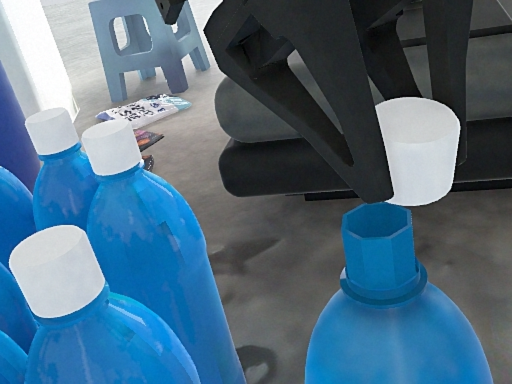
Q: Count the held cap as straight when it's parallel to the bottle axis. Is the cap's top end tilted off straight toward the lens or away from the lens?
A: Toward the lens, 9.7 degrees.
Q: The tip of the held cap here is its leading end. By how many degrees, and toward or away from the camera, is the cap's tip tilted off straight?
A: 9.7 degrees, away from the camera.
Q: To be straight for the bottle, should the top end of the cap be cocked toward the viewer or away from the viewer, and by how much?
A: Away from the viewer, 9.7°
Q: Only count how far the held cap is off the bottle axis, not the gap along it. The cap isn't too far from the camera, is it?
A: Yes, it is.
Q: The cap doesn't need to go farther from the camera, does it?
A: No, it doesn't.
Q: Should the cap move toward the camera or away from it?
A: toward
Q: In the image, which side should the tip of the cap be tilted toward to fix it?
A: Right
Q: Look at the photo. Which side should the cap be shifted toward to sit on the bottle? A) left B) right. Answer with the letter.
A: A
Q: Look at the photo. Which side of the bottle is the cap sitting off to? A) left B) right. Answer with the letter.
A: B
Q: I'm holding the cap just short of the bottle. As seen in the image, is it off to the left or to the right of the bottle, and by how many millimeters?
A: To the right, 11.7 mm
